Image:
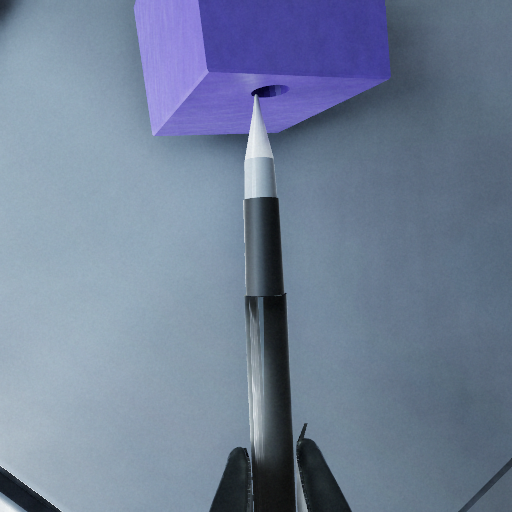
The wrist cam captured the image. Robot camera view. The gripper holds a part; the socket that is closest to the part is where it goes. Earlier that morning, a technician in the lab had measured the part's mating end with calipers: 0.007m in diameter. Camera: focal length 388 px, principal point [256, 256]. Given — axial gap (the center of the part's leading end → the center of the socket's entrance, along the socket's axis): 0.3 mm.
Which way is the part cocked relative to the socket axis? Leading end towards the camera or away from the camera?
Away
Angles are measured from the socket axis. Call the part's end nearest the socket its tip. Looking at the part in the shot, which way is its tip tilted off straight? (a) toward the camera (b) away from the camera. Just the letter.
b
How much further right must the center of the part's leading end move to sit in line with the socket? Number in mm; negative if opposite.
3.3
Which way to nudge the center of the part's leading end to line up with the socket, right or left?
Right
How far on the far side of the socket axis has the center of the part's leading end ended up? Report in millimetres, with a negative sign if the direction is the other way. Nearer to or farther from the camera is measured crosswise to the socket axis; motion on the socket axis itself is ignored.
0.1
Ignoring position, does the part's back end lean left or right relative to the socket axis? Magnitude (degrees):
Left, 4 degrees
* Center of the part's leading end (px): [256, 95]
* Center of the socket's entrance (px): [270, 91]
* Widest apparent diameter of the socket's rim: 39 px
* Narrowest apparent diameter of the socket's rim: 11 px
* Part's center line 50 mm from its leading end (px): [266, 311]
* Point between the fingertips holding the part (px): [273, 460]
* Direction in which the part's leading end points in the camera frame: [-0.04, -1.00, -0.02]
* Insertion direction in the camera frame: [-0.12, -0.99, -0.12]
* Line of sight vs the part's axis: 68 degrees
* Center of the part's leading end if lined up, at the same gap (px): [270, 92]
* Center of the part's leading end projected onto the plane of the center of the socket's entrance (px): [256, 93]
